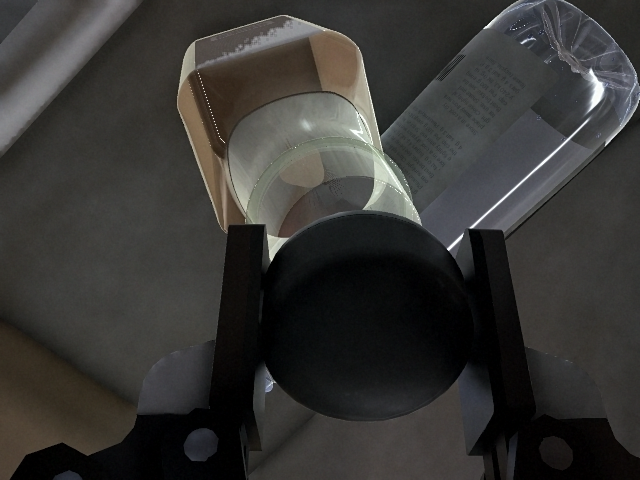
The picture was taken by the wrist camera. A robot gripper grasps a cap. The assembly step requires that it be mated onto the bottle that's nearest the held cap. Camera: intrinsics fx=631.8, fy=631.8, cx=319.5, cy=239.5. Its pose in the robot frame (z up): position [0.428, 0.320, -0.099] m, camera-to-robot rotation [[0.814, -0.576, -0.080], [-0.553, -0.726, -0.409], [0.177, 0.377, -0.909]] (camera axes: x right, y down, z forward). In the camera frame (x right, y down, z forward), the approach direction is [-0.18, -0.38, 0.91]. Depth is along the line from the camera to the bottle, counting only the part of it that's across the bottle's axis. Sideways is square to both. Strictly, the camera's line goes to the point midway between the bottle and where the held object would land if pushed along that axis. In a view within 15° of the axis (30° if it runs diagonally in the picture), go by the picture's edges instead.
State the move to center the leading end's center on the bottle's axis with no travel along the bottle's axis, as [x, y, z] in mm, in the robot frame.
[3.9, 7.5, 0.0]
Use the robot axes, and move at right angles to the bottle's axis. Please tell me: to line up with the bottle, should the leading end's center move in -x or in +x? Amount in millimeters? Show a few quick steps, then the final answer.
Move right ≈ 2.9 mm, along [0.99, -0.13, 0.00]
Move away from the camera ≈ -7.9 mm, along [-0.13, -0.99, 0.00]
x: 2.9 × 0.99 + -7.9 × -0.13 = 3.9 mm
=> 3.9 mm +x
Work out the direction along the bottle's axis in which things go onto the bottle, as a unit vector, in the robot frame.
[0.00, 0.00, -1.00]
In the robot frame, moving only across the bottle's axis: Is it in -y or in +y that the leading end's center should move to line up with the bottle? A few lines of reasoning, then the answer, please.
Move right ≈ 2.9 mm, along [0.99, -0.13, 0.00]
Move away from the camera ≈ -7.9 mm, along [-0.13, -0.99, 0.00]
y: 2.9 × -0.13 + -7.9 × -0.99 = 7.4 mm
=> +y
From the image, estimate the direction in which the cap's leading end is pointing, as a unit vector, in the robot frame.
[0.20, -0.03, -0.98]
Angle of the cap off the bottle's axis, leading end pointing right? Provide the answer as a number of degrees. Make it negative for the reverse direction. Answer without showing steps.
11
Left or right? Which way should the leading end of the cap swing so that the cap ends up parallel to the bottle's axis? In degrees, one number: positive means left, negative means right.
11
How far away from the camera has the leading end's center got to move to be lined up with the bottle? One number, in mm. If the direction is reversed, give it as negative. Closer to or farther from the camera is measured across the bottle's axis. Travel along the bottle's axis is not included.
-7.9
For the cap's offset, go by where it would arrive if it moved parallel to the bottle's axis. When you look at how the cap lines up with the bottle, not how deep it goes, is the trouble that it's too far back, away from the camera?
Yes
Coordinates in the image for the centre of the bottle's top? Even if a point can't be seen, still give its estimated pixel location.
(351, 249)
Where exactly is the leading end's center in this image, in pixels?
(361, 298)
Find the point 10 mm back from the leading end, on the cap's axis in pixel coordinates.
(364, 327)
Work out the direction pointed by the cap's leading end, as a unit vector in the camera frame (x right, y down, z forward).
[0.00, -0.46, 0.89]
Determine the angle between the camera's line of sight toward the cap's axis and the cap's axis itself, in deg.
33
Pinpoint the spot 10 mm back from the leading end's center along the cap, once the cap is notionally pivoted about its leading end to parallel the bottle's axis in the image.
(374, 323)
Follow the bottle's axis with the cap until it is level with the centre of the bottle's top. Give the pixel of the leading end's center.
(355, 286)
